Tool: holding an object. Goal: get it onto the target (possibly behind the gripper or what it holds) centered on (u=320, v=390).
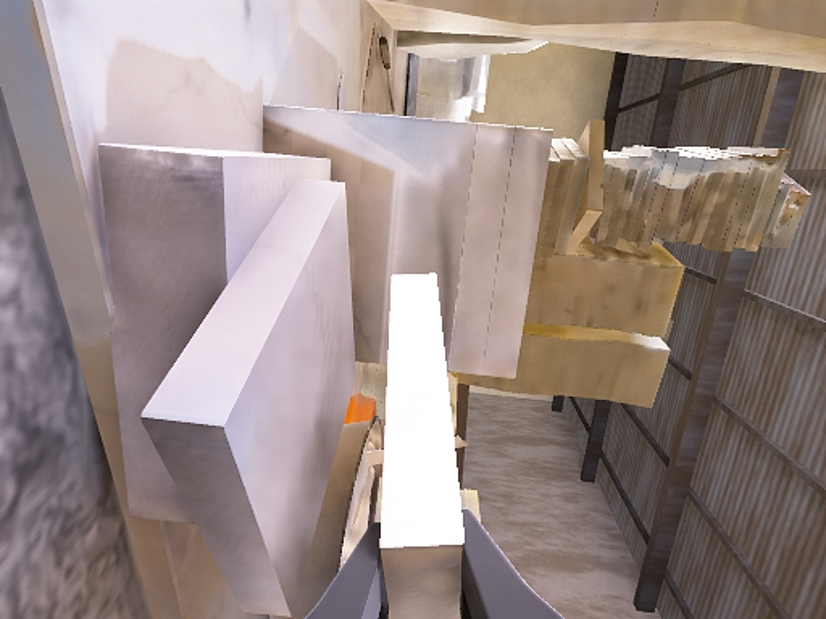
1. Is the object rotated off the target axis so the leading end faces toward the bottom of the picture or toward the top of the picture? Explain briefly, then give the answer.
Leading end at [398, 480]
10 mm back along its center line: [430, 479]
If it were straight, that would be at [430, 484]
The difference has a component of 5.1 px toward the top of the picture
At about 3.34 px/mm, that's 5.1 / 3.34 = 1.5 mm
Its rear end leans asin(1.5 / 10) = 9° that way, so its leading end points toward the bottom of the picture
Answer: down

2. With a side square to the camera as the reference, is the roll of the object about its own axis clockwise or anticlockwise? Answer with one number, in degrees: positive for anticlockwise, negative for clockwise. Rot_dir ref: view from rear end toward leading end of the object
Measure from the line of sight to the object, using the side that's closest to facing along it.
-35

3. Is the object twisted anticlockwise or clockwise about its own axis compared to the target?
clockwise

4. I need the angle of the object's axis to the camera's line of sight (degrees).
87

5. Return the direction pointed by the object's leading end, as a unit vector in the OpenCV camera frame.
[-1.00, 0.04, 0.01]

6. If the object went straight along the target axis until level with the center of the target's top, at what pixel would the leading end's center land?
[313, 470]
